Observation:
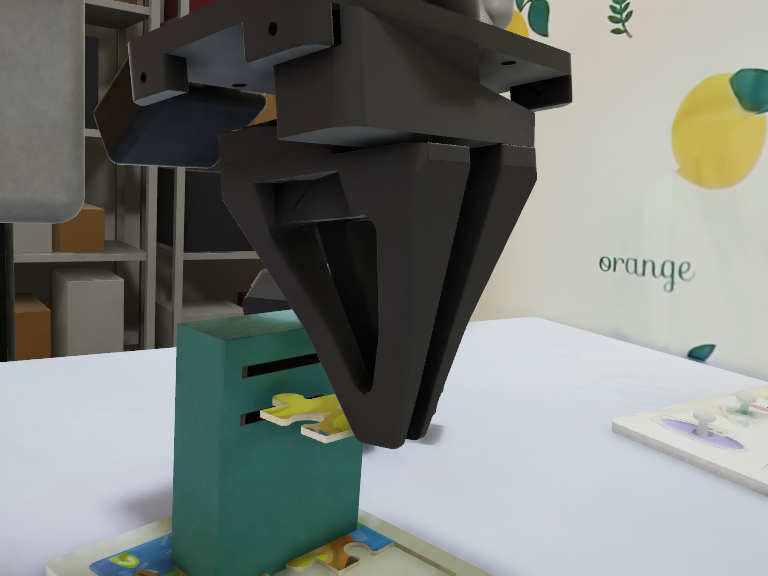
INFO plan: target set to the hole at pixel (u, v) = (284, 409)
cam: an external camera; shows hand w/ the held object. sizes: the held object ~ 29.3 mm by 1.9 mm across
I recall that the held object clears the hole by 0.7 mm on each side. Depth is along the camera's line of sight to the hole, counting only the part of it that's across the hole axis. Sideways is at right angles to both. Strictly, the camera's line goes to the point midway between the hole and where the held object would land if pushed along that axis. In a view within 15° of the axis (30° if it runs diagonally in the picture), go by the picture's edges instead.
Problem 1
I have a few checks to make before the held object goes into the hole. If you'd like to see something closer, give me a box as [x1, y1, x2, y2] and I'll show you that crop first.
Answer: [170, 320, 380, 530]
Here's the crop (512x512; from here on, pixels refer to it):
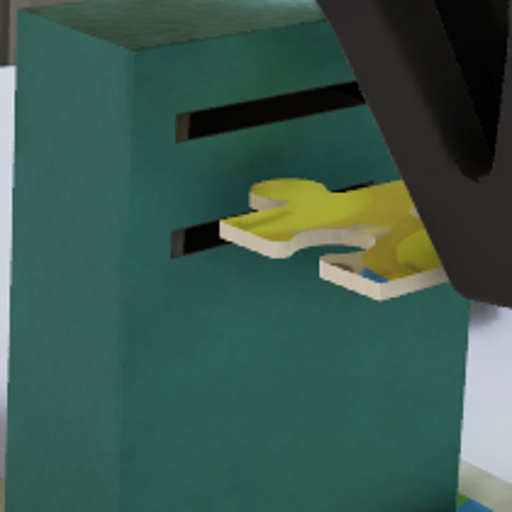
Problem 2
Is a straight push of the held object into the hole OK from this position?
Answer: No. Tilt the held object's tail end 4° farther from the camera, pivoting on its leading end. Move the held object 3 mm down in the image and 8 mm farther from the camera. Then guide it straight in.
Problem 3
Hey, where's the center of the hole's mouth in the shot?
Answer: (277, 217)
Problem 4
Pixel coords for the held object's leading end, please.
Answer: (265, 188)
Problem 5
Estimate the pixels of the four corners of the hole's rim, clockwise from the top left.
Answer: (184, 229), (363, 184), (362, 207), (183, 254)
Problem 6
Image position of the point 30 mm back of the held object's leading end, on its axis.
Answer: (421, 244)
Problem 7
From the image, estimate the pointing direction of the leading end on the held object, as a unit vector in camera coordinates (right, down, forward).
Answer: [-0.71, -0.11, 0.69]
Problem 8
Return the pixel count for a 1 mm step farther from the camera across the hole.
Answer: 5.4
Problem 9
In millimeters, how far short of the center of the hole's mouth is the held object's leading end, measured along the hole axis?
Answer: 4 mm
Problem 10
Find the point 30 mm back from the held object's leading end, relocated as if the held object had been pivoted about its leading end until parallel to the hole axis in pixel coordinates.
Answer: (428, 256)
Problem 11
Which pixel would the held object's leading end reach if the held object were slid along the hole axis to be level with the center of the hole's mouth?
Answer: (246, 180)
